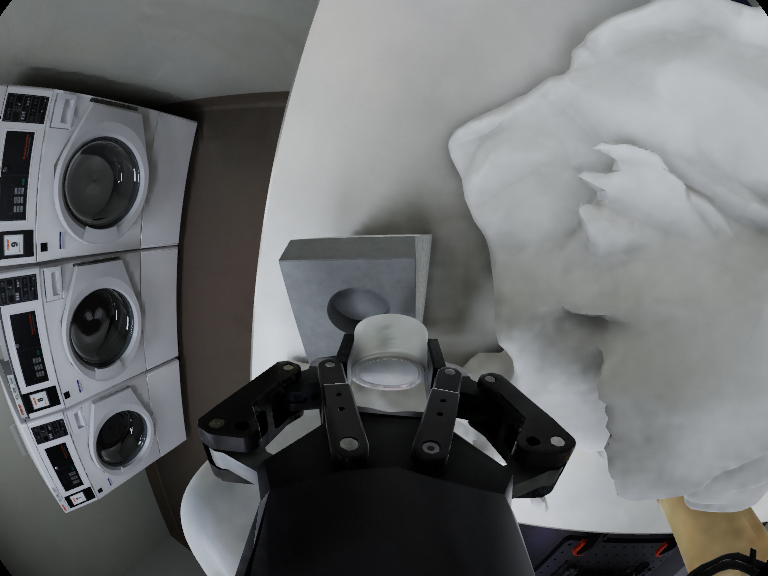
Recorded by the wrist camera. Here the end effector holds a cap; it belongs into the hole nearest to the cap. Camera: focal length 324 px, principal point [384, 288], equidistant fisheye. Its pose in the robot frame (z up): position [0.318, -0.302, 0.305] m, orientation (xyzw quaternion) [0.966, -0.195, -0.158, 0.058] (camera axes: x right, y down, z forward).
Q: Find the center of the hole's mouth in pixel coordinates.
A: [358, 313]
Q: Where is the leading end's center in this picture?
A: [391, 336]
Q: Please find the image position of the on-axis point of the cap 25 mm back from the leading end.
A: [389, 372]
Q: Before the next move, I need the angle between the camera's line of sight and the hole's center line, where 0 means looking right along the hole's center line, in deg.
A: 42°
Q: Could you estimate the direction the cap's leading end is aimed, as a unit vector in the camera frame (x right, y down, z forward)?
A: [0.05, -0.73, 0.68]
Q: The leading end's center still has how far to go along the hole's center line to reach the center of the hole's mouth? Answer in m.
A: 0.0323 m
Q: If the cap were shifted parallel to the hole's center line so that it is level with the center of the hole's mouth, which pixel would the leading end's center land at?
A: [392, 301]
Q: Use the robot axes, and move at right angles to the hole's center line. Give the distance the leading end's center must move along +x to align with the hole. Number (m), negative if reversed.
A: -0.0263
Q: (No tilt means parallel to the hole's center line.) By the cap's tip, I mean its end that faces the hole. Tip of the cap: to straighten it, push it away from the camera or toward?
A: Away
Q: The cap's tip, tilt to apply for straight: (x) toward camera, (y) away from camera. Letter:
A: y
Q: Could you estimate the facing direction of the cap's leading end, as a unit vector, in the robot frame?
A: [0.08, 0.61, -0.79]
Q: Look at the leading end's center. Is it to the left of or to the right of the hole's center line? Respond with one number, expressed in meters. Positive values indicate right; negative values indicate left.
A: +0.0223
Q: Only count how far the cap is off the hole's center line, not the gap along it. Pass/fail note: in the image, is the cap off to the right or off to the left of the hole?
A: Off to the right
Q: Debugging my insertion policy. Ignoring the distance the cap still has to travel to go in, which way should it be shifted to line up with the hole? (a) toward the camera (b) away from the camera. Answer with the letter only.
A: b
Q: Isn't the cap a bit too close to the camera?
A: Yes
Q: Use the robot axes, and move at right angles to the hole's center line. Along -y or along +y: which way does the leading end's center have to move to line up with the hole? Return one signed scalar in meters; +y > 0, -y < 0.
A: +0.0011
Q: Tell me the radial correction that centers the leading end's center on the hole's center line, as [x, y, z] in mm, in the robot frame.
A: [-26.3, 1.1, 0.6]
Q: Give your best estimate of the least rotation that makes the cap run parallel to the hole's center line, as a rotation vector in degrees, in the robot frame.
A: [-8, 4, 2]
